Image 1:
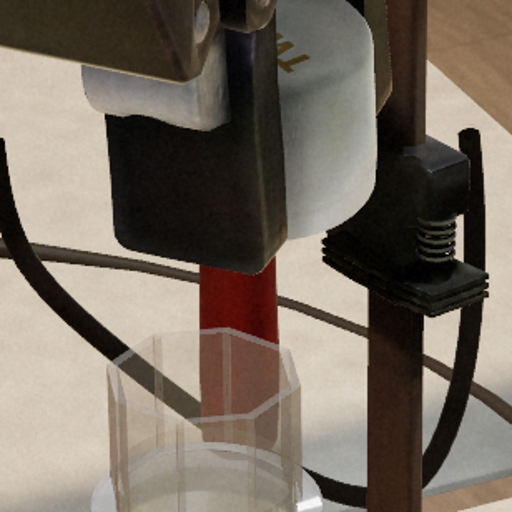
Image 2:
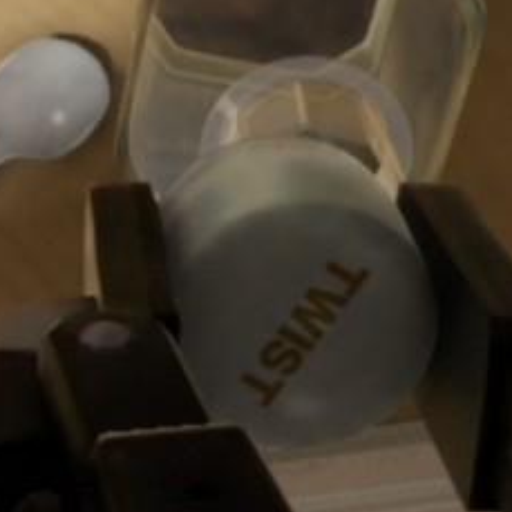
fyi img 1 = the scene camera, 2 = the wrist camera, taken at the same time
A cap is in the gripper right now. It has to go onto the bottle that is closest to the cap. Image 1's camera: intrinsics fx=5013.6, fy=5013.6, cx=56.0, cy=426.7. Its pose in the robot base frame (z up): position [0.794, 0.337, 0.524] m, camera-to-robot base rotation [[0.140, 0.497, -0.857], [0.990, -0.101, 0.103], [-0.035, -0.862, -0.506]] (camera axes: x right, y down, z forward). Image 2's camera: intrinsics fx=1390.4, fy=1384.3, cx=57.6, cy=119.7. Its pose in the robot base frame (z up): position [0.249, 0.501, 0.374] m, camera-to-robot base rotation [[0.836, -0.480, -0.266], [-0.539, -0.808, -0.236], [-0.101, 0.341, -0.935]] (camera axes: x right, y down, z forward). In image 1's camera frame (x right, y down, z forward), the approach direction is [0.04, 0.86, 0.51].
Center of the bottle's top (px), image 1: [202, 374]
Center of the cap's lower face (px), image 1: [256, 171]
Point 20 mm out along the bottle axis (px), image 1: [199, 242]
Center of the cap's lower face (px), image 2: [270, 258]
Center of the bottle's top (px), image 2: [313, 207]
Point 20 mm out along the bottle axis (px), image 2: [324, 270]
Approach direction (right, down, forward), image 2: [0.10, -0.34, 0.93]
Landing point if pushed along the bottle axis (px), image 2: [262, 172]
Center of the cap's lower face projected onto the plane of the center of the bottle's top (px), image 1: [259, 355]
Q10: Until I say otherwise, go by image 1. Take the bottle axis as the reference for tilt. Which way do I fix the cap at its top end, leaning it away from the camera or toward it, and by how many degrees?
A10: Away from the camera, 7°
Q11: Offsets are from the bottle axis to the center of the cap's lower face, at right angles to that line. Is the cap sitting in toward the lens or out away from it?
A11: out
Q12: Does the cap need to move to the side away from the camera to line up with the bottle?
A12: No
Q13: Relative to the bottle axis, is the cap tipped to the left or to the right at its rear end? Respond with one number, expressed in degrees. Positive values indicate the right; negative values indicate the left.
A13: 2
